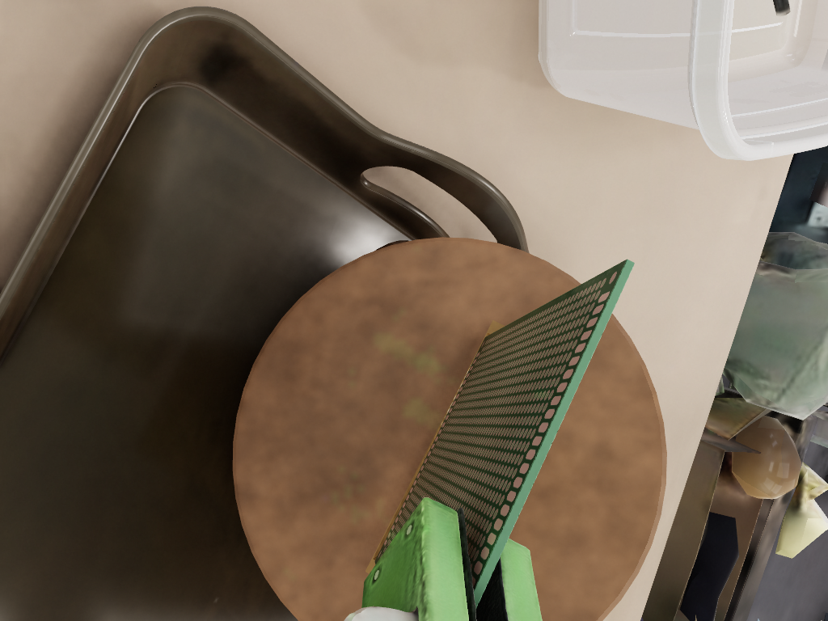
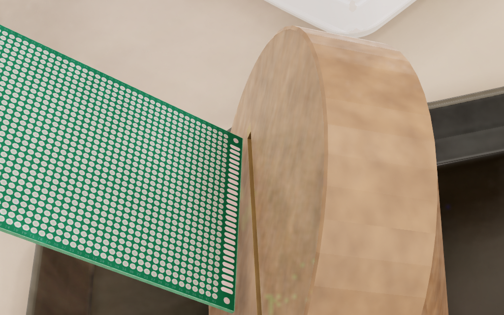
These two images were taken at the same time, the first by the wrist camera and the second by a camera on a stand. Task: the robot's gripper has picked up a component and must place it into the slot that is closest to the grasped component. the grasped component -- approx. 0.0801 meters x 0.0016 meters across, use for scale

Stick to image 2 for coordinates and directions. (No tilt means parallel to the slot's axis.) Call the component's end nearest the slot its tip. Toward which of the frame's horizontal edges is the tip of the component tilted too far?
Toward the bottom edge
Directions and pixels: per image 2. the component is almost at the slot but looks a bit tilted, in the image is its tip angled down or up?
its tip is angled down.
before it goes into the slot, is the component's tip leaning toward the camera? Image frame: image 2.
no
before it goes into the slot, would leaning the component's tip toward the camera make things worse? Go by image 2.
no
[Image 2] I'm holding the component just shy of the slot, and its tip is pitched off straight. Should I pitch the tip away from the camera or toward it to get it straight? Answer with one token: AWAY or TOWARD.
TOWARD
